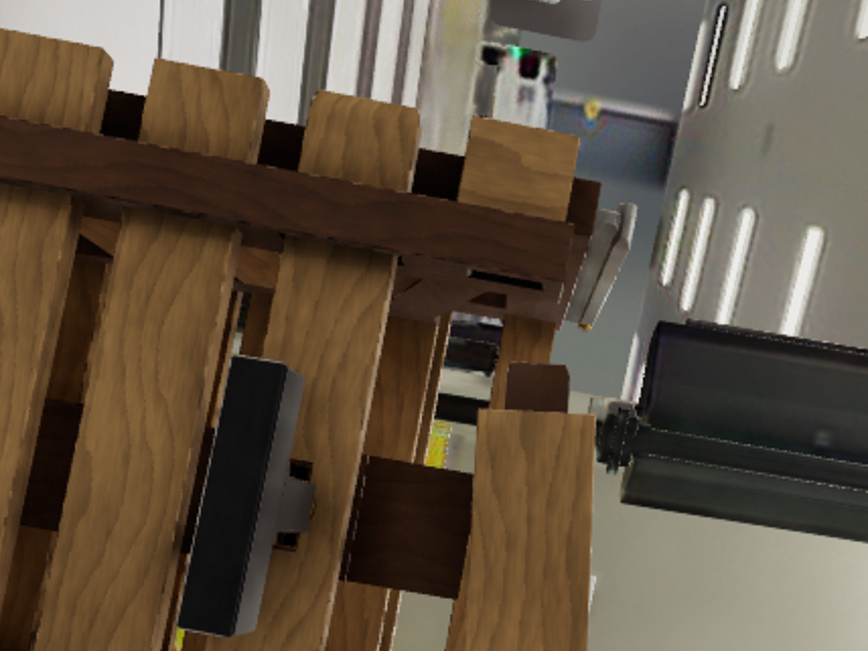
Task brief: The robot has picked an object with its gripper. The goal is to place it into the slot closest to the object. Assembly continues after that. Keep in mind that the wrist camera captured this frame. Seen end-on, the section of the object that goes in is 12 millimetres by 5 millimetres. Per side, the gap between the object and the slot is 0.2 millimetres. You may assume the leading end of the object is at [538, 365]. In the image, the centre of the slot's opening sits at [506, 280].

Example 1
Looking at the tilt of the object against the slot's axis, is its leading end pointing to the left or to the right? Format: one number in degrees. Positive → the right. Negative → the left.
-7.0

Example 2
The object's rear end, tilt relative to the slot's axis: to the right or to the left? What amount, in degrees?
Right, 7.0°

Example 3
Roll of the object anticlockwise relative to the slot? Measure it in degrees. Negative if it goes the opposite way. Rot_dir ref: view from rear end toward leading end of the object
1.7

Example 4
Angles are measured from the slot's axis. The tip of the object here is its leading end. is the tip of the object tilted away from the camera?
yes

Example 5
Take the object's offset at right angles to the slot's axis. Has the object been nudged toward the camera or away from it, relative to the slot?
Toward it

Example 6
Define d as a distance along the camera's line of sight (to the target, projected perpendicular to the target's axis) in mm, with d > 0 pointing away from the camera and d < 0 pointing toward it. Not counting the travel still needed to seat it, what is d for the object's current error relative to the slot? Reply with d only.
-10

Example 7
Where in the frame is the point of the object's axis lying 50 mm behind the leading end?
[526, 628]

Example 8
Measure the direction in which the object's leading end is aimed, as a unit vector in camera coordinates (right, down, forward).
[0.04, -0.98, 0.19]

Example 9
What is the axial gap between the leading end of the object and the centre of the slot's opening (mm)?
17 mm

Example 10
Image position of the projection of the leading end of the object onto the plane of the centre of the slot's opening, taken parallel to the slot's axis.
[554, 277]

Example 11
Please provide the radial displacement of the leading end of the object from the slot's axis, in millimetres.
14 mm
